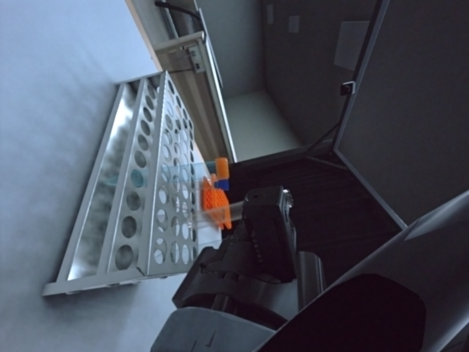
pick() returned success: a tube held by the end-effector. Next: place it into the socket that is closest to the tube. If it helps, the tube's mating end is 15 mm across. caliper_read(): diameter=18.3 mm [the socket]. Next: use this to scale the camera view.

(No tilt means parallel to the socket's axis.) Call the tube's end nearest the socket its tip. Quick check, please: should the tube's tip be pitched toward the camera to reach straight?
Yes

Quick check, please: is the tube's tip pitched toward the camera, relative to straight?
No

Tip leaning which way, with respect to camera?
Away from the camera.

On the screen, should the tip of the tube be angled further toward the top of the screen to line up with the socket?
Yes

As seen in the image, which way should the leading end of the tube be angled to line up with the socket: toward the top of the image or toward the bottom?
top
